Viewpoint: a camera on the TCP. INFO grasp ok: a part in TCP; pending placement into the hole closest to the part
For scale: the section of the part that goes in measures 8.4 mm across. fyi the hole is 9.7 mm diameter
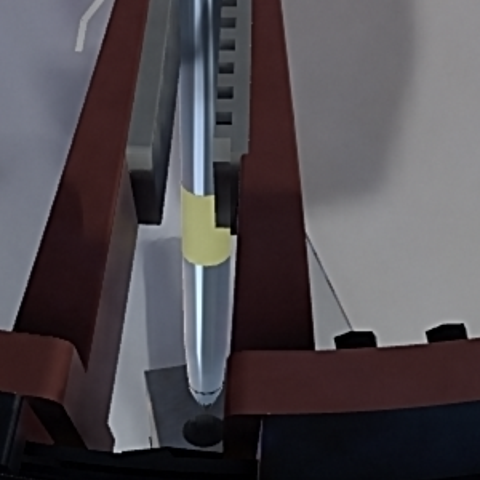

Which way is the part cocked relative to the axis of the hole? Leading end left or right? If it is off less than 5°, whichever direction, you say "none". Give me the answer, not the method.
none
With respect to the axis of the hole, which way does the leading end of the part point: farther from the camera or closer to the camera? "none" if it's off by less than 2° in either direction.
Closer
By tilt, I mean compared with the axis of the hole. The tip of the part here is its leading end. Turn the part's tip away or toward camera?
away
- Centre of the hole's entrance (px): x=204, y=430
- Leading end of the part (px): x=205, y=407
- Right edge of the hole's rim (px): x=227, y=429
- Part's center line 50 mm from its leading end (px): x=206, y=255
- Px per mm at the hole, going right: 4.6
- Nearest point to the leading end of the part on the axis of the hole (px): x=203, y=407
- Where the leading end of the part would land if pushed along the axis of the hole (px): x=206, y=430
